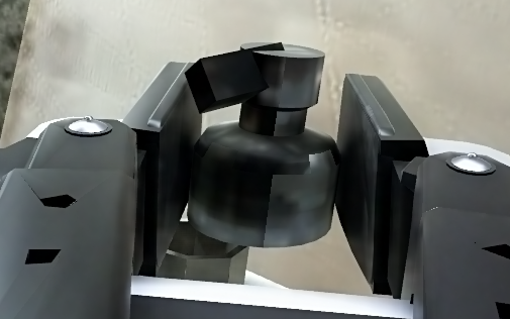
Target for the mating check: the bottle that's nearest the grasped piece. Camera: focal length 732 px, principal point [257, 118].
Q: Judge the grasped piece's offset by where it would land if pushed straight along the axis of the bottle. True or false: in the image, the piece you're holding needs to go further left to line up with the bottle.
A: True
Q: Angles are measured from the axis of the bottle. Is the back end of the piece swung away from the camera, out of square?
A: No
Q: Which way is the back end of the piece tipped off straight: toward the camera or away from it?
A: The back end is tipped toward the camera.
